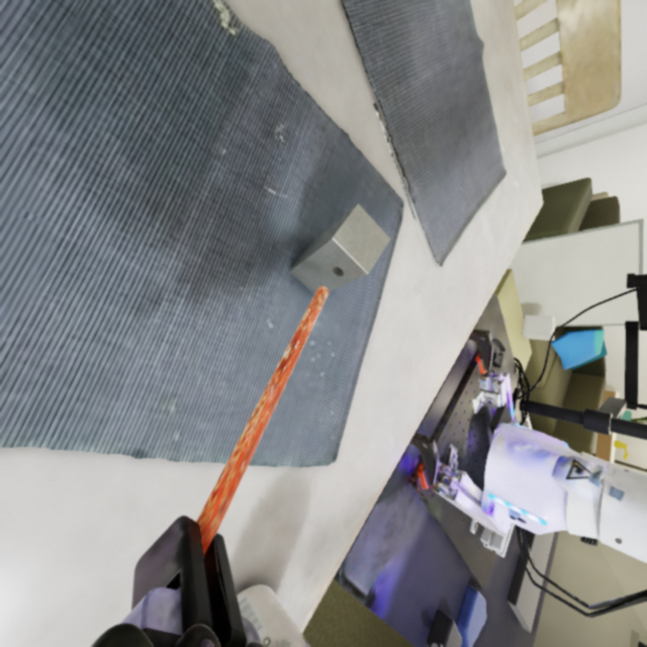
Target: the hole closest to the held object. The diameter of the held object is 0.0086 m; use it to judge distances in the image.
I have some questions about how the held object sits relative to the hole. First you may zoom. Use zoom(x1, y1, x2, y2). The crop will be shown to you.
zoom(260, 220, 370, 330)
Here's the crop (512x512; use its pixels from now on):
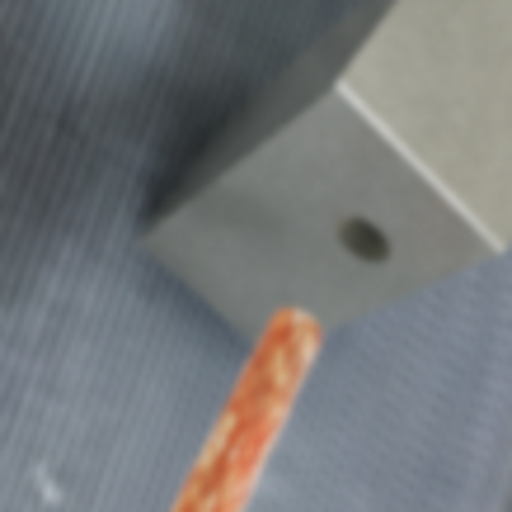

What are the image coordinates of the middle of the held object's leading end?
(296, 330)

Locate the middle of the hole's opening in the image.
(362, 239)

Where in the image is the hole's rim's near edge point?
(372, 225)

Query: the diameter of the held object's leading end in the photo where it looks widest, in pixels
54 px

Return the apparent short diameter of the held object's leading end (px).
42 px

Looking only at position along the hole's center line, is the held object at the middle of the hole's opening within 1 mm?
No

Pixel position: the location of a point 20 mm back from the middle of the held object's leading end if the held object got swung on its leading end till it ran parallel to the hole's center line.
(229, 426)

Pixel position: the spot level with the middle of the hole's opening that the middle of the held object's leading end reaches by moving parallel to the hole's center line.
(366, 229)

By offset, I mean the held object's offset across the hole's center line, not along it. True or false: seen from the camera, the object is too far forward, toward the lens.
True

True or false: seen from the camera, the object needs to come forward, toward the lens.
False

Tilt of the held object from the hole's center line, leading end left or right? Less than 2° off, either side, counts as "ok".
Left

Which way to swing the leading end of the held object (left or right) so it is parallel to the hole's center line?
Right

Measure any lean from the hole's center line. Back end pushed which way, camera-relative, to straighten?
Away from the camera.

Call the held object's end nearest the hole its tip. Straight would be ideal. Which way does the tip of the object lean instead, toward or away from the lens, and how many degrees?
Away from the lens, 23°
